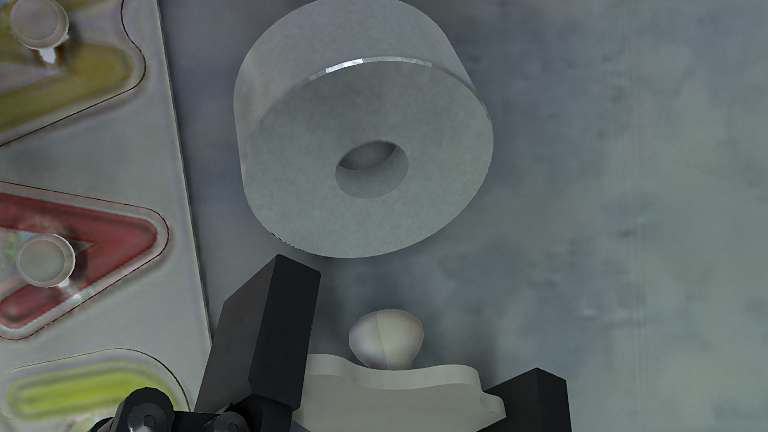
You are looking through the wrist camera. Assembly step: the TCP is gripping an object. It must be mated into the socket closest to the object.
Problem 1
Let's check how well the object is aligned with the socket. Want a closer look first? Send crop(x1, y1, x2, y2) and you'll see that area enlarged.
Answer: crop(160, 22, 570, 432)
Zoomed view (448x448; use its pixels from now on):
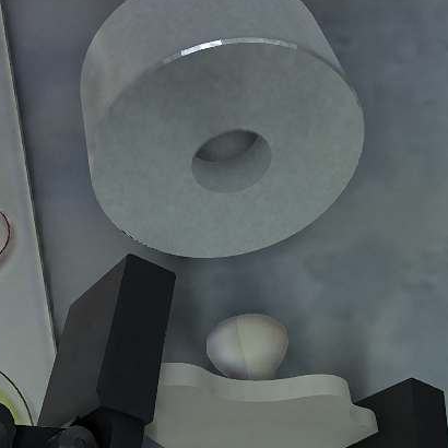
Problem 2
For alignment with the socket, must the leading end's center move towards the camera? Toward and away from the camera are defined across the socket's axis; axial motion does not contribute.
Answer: Yes
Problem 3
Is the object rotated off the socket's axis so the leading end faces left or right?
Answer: Right
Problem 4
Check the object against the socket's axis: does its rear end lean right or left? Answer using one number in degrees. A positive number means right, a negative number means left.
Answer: -7
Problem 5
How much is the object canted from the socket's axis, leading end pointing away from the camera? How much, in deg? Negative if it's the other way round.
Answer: -11
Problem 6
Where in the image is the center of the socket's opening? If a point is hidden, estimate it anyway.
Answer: (231, 162)
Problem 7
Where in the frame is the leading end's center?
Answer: (244, 322)
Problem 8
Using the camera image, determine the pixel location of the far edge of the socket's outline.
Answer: (239, 191)
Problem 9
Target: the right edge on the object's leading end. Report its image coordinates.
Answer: (278, 316)
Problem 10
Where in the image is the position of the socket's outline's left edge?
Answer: (192, 174)
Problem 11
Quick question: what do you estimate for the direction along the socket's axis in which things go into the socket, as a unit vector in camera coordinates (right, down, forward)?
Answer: [-0.22, -0.68, 0.70]
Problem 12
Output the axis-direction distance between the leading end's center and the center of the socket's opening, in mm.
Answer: 34.3 mm
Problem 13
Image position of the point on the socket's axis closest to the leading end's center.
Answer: (278, 304)
